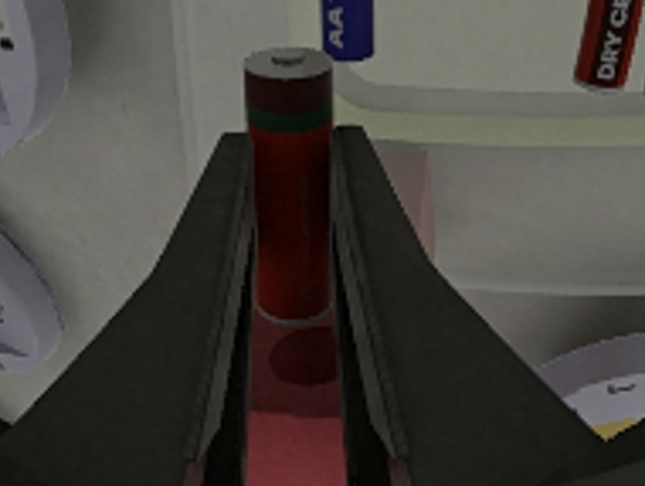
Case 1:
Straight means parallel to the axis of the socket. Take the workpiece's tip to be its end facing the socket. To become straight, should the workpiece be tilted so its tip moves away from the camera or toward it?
It should be tilted so its tip moves toward the camera.

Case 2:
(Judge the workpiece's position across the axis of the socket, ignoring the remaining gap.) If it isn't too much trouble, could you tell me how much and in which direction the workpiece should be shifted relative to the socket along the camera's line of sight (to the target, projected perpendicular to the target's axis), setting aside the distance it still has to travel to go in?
3.4 mm toward the camera

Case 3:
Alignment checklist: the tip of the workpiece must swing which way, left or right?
right

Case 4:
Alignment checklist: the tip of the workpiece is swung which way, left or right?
left

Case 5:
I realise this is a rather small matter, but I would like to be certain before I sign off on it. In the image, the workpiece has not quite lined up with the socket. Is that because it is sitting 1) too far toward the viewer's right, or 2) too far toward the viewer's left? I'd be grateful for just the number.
2

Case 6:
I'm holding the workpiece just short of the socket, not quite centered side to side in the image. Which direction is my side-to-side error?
Leftward.
